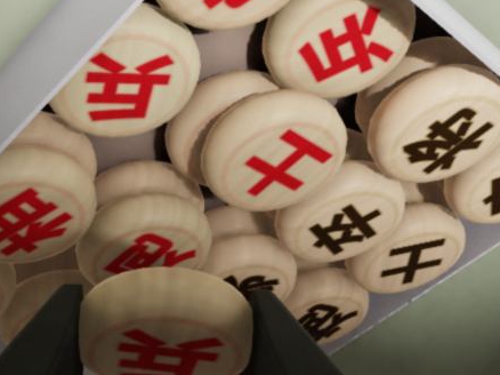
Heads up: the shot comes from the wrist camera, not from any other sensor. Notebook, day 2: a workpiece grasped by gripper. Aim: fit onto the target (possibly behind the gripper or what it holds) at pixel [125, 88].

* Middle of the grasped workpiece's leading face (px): (165, 309)
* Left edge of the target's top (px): (51, 106)
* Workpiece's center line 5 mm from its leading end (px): (165, 339)
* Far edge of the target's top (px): (137, 139)
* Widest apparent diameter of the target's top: 151 px
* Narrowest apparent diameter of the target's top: 111 px
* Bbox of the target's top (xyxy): [50, 27, 198, 141]
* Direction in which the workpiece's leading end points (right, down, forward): [0.02, -0.72, 0.70]
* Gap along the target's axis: 33.7 mm
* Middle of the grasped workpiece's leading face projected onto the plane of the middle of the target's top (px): (127, 147)
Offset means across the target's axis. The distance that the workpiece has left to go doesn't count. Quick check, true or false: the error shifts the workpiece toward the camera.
False
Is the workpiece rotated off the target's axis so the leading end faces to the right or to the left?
Right
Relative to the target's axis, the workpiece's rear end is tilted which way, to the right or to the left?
Left
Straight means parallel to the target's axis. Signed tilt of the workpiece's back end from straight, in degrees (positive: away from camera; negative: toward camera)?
-2°
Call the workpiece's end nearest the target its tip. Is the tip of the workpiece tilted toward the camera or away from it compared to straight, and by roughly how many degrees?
Away from the camera, 2°
